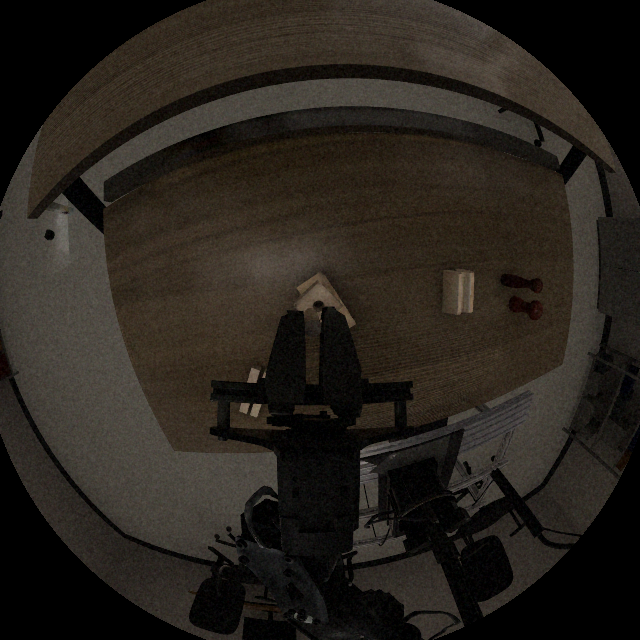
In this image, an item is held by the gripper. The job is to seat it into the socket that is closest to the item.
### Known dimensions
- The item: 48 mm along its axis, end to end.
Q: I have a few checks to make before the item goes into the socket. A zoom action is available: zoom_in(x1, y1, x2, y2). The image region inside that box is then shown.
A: zoom_in(280, 260, 380, 360)
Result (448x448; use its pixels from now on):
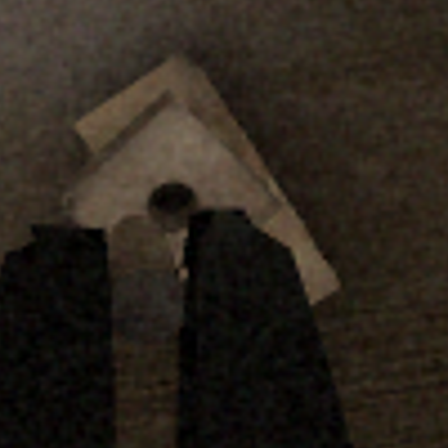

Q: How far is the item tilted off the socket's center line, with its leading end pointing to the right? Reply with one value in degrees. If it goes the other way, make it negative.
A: -1

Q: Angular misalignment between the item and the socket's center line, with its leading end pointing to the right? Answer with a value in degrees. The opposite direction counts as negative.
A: -1

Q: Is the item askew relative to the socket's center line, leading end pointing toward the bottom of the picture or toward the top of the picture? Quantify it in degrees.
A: Down, 4°

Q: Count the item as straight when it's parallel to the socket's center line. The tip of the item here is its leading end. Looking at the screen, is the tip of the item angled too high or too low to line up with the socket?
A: Too low

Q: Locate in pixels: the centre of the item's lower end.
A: x=137, y=243

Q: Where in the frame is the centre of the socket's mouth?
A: x=173, y=207

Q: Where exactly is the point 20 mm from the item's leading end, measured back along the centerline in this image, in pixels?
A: x=140, y=264

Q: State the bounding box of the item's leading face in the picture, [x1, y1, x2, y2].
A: [107, 214, 166, 272]

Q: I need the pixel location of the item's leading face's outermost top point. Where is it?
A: x=136, y=214

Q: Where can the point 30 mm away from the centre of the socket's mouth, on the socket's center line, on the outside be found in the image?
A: x=181, y=243

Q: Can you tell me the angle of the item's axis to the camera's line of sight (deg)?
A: 9°

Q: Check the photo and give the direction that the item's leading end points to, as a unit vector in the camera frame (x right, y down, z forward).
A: [-0.06, -0.17, 0.98]

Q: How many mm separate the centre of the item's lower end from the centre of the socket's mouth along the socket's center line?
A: Can't tell exactly when looking along the axis: about 15 to 35 mm. A look from the side would settle it.

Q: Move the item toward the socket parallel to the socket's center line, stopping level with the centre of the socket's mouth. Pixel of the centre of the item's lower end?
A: x=135, y=207
